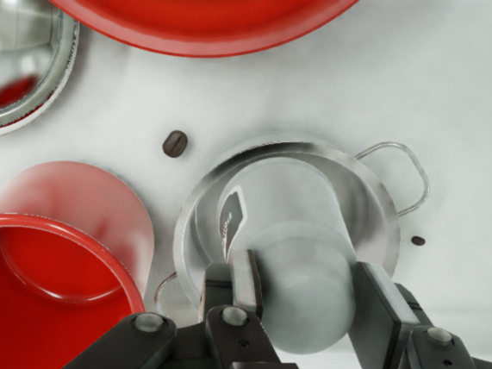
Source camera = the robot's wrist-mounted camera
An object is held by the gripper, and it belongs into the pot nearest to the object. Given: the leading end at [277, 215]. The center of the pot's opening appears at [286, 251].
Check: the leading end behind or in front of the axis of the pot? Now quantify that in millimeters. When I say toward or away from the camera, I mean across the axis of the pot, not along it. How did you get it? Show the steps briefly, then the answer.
Leading end at [277, 215], pot at [286, 251]
Gap along the axis ≈ 19.7 mm
Pushed straight in, it lands at [272, 196]
Its miss has a component of 56.4 px toward the viewer
Scale that way ≈ 2.13 px/mm
Offset = 56.4 / 2.13 = 26.5 mm
Final answer: In front, 26.5 mm
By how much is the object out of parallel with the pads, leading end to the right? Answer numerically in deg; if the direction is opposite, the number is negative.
0
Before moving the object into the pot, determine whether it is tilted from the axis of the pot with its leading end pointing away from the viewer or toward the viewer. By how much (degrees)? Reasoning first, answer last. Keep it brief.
If it were straight, the object would be seen about 24° from end-on
It's seen about 24° from end-on
Its tail end leans 24 - 24 = 0°
Final answer: 0 degrees
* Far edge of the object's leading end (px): [290, 267]
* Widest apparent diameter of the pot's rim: 209 px
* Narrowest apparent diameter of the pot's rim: 185 px
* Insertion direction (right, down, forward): [-0.01, -0.39, 0.92]
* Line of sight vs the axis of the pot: 28 degrees
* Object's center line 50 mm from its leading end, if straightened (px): [294, 280]
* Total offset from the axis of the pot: 26.5 mm
